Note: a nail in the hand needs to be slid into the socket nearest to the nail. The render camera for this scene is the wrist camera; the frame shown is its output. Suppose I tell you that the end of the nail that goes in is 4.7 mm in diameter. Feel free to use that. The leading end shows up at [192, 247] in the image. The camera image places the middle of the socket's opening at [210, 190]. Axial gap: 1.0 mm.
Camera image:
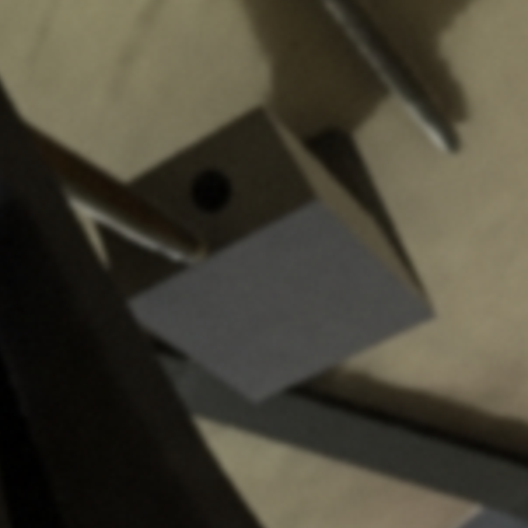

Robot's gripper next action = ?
Tilt the nail's back end 4° toward the top of the picture and 5° to the far side, pivoting on its leading end. Move the nail 6.9 mm toward the top of the picture and 3.1 mm to the far side. Then slide it straight in.
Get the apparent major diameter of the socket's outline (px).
44
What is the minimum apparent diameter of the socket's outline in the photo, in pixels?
41
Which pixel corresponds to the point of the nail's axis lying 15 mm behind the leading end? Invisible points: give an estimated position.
[128, 210]
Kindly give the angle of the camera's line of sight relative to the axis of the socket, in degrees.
34
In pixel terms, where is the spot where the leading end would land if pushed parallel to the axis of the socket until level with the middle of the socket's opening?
[196, 251]
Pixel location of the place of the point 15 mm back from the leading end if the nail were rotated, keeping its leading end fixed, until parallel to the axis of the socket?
[126, 194]
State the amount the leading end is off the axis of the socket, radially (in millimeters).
7.5
